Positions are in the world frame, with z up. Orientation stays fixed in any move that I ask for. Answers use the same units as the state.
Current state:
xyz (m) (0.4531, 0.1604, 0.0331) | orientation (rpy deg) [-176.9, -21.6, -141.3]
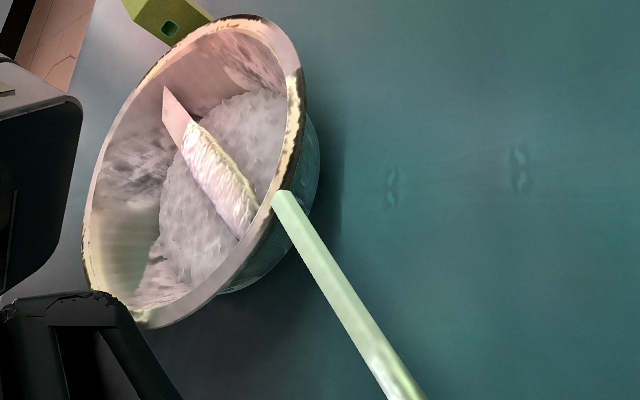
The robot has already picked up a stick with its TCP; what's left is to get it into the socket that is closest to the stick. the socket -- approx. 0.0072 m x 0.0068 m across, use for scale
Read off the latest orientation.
[-176.9, -21.6, -141.3]
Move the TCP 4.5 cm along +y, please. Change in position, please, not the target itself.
(0.0000, 0.0450, 0.0000)
